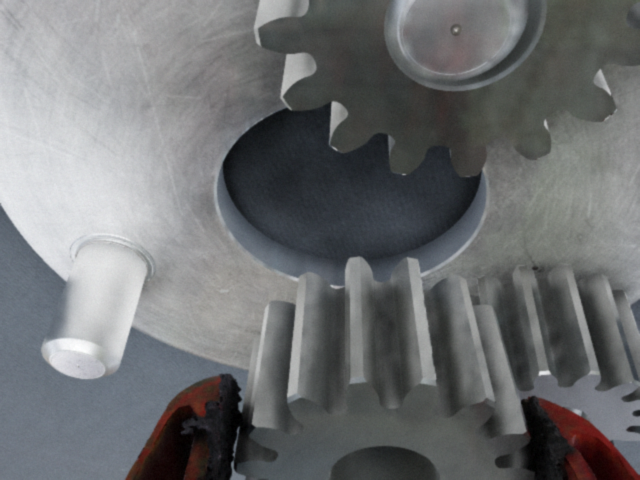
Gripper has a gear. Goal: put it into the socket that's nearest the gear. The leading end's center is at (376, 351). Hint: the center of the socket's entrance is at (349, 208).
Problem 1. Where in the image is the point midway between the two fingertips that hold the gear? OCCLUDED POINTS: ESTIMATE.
(378, 422)

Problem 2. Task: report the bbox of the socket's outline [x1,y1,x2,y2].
[217, 99, 486, 288]

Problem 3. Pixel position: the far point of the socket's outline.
(351, 288)

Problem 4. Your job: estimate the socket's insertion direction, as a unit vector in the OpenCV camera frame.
[0.05, -0.75, 0.66]

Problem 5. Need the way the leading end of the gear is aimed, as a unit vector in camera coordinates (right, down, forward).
[0.03, -0.58, 0.81]

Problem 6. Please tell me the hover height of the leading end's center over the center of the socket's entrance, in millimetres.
25.8

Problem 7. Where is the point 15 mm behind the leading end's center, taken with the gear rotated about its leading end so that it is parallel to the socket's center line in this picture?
(377, 434)

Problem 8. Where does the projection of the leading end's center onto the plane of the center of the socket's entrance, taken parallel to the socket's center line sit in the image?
(375, 239)

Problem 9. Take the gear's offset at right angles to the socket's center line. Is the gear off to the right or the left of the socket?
It's off to the right.

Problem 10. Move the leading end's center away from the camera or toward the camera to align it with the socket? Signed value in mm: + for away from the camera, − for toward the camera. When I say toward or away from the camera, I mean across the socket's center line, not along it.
-9.0

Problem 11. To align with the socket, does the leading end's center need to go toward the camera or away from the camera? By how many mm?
9.0 mm toward

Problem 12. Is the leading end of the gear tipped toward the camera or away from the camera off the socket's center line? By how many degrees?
13° away

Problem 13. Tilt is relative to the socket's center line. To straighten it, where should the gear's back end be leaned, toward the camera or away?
It should be leaned away from the camera.
